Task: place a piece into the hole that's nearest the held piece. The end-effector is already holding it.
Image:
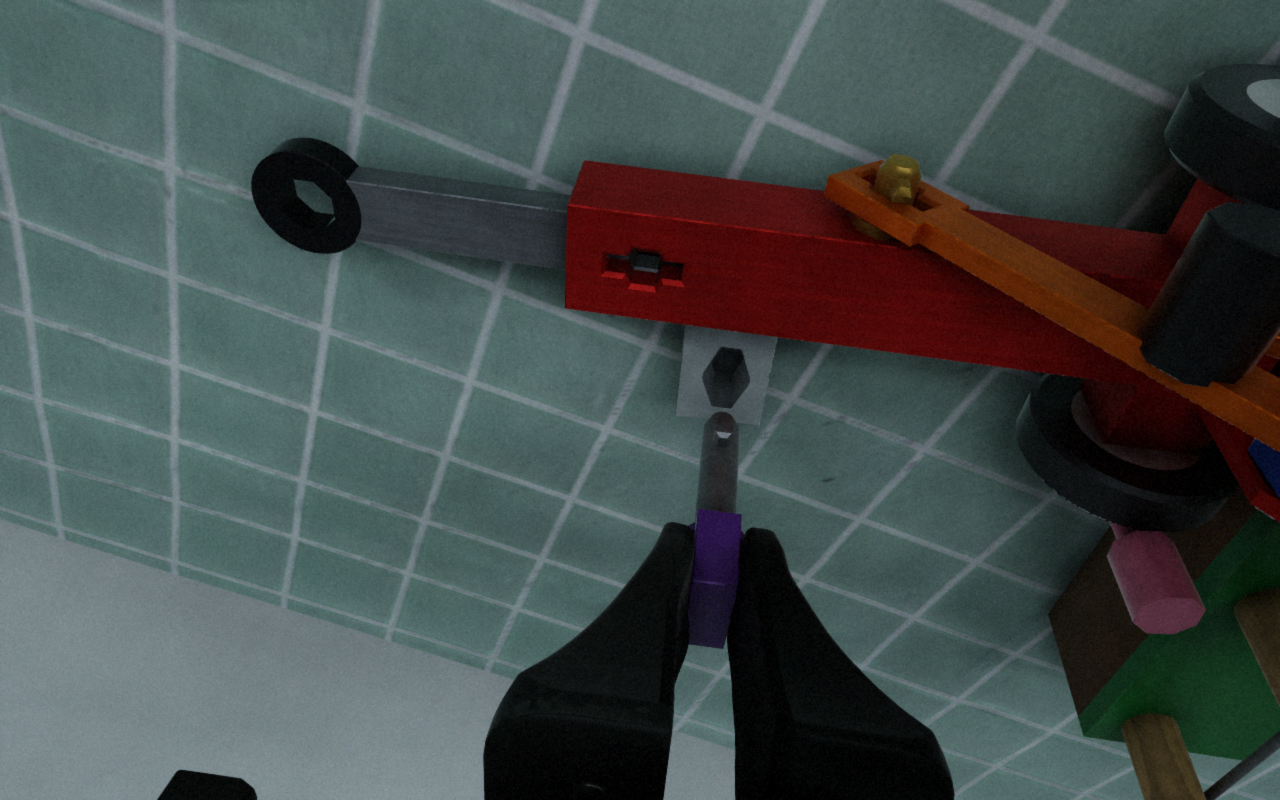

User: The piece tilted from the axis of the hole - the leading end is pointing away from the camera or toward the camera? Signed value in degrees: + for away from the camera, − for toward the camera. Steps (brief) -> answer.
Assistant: If it were straight, the piece would be seen about 42° from end-on
It's seen about 45° from end-on
Its back end leans 45 - 42 = 3° away from the camera, so its leading end points toward the camera
Answer: -3
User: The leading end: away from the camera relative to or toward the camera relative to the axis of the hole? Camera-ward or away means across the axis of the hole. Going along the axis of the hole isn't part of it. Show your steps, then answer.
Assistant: Leading end at (722, 415), hole at (726, 378)
Gap along the axis ≈ 17.0 mm
Pushed straight in, it lands at (725, 372)
Its miss has a component of 6.1 px toward the camera
Scale that way ≈ 2.94 px/mm
Offset = 6.1 / 2.94 = 2.1 mm
Answer: Toward
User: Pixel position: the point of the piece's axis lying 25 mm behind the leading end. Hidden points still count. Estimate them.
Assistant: (716, 494)
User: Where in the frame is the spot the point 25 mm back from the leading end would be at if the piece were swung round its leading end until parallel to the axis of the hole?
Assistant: (717, 490)
